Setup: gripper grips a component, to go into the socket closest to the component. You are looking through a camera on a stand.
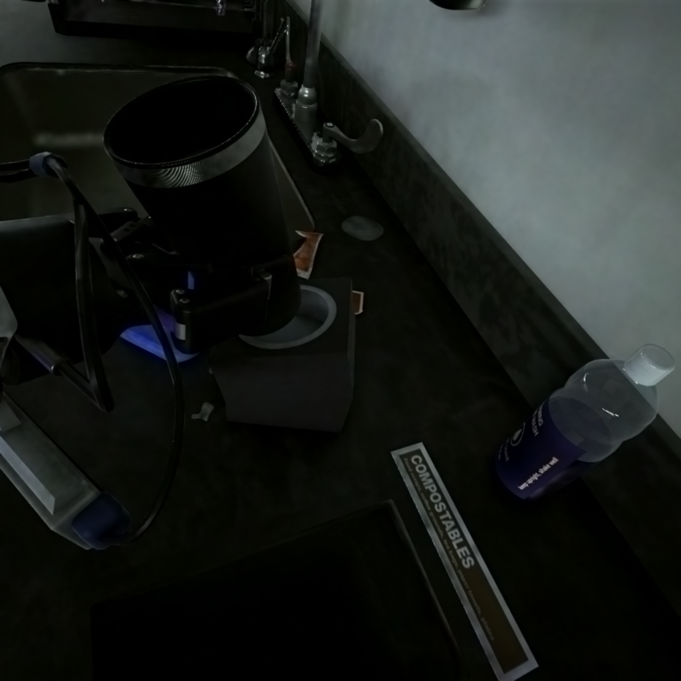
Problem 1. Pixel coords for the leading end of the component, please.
(262, 304)
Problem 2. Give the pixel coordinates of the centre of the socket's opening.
(285, 314)
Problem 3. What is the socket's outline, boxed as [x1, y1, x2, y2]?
[242, 288, 328, 343]
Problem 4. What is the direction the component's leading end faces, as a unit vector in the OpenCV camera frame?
[0.12, 0.55, 0.82]
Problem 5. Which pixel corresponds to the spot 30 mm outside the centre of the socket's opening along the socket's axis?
(278, 285)
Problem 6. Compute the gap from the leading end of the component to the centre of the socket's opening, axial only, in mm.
12 mm
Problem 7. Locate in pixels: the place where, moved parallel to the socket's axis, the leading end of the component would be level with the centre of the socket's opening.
(265, 315)
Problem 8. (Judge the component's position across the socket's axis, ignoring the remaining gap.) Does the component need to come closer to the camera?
Yes.
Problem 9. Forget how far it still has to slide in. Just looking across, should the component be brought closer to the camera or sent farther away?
closer
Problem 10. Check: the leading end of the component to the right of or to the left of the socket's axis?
left
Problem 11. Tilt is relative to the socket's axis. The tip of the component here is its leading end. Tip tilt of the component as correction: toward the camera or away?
As correction, the tip should be tilted 14° toward the camera.
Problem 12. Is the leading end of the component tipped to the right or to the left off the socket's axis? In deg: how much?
right, 5 degrees
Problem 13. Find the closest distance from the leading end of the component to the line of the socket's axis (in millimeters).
18 mm
